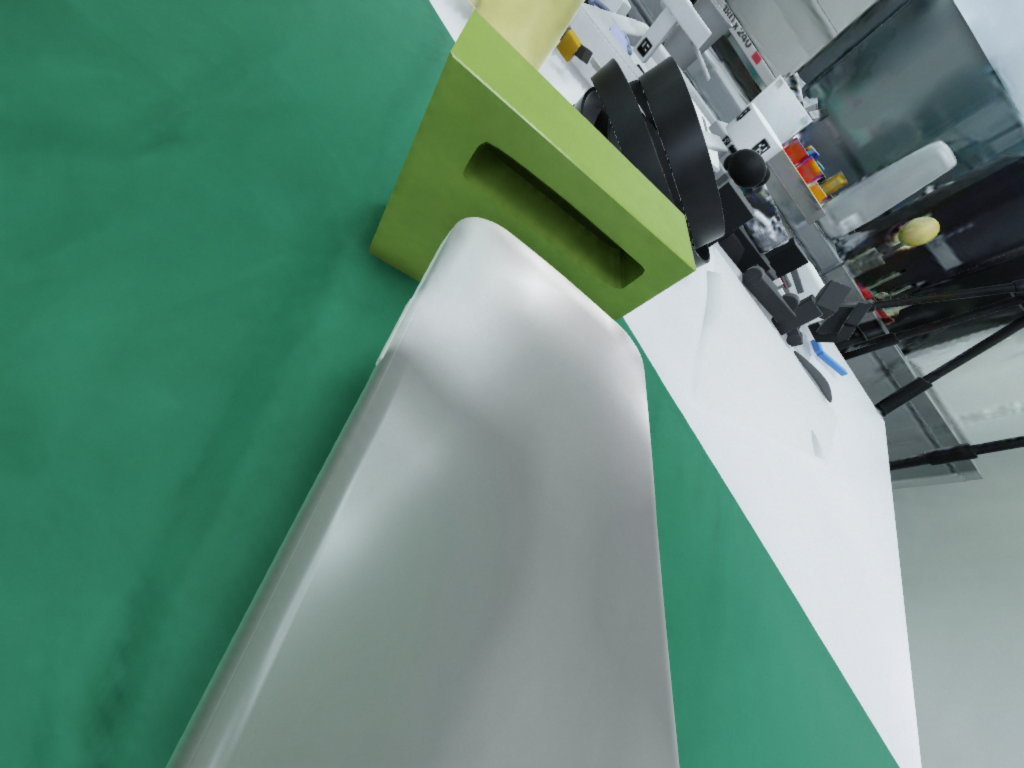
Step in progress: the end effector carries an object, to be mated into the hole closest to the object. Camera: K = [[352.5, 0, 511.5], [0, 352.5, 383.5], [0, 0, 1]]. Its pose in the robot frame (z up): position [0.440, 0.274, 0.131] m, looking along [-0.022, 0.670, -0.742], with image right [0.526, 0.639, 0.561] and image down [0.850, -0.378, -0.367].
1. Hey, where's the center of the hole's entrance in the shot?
(563, 227)
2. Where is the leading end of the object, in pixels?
(557, 289)
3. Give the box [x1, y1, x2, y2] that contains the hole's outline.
[465, 147, 640, 287]
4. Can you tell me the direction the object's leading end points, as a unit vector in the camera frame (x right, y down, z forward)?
[0.15, -0.78, 0.61]
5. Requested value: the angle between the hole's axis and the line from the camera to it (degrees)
35°
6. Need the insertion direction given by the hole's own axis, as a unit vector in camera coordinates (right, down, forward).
[0.12, -0.85, 0.51]
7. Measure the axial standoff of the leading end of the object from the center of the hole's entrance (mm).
34 mm
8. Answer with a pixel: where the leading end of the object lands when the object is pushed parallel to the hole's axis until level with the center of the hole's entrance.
(562, 222)
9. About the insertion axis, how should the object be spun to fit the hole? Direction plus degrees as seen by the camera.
CCW 2°
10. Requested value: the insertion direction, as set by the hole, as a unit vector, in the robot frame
[-0.67, 0.74, 0.00]
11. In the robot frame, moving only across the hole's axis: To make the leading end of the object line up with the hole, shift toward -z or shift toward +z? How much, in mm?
-z, 1 mm
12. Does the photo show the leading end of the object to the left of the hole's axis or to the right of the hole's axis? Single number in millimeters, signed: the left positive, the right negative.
0
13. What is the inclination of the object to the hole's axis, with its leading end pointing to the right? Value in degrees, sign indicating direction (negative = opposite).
1
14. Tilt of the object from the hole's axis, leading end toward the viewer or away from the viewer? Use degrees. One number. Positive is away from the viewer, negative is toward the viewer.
7
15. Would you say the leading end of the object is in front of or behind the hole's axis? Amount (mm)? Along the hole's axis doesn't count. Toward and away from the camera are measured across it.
in front, 2 mm
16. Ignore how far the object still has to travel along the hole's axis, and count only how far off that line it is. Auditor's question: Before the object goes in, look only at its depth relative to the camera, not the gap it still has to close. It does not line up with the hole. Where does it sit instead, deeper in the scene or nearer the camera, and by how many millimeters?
Nearer the camera, 2 mm
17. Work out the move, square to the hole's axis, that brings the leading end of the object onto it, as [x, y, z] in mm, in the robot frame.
[1.0, 0.9, -1.2]
